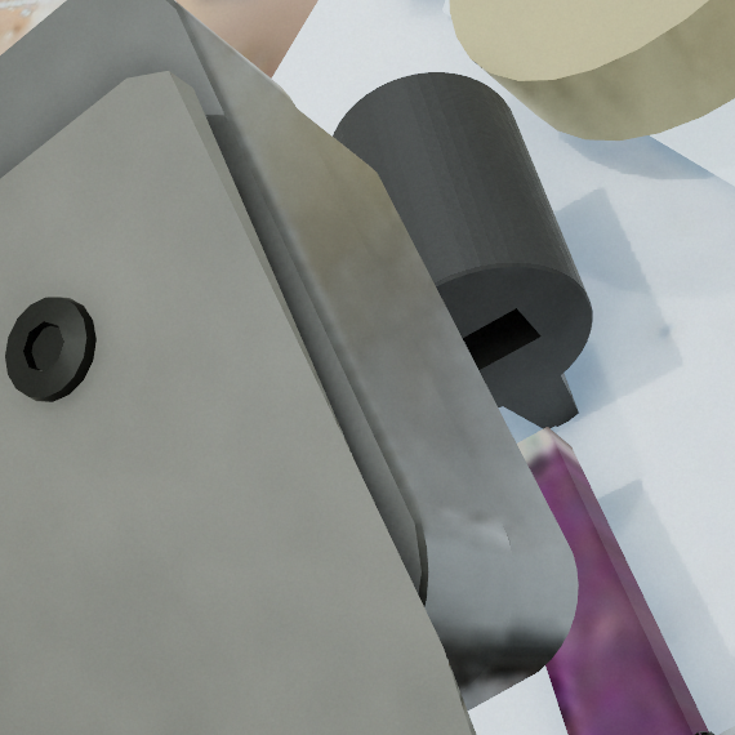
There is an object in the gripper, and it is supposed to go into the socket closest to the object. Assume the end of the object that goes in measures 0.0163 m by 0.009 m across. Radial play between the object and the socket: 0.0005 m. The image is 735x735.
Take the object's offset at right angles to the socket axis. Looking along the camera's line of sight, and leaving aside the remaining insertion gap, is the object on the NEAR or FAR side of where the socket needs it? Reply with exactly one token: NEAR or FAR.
FAR
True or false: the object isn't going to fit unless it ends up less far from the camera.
True
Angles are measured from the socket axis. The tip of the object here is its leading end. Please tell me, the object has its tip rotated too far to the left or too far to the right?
Too far to the left.
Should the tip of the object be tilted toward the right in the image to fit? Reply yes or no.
yes
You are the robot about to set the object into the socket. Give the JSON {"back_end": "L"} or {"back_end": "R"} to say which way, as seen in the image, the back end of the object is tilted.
{"back_end": "R"}
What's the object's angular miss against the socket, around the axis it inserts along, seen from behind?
3 degrees counterclockwise
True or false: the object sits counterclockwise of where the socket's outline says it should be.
True.
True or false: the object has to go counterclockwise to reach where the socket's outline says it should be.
False.
